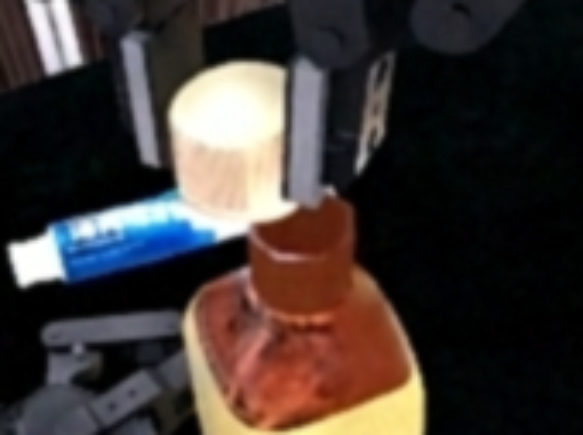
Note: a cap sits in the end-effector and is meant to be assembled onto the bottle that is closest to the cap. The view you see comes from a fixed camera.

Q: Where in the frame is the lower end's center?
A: [243, 181]
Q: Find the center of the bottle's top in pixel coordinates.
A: [300, 222]
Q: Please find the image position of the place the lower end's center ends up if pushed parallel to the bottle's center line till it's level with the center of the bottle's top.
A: [244, 192]
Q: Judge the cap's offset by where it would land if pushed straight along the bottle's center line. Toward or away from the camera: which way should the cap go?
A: Toward the camera
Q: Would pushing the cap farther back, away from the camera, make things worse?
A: Yes
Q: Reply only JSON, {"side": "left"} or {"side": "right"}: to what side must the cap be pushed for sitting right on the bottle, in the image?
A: {"side": "right"}
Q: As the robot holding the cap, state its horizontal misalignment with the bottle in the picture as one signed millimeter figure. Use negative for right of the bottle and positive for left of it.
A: +12.5 mm
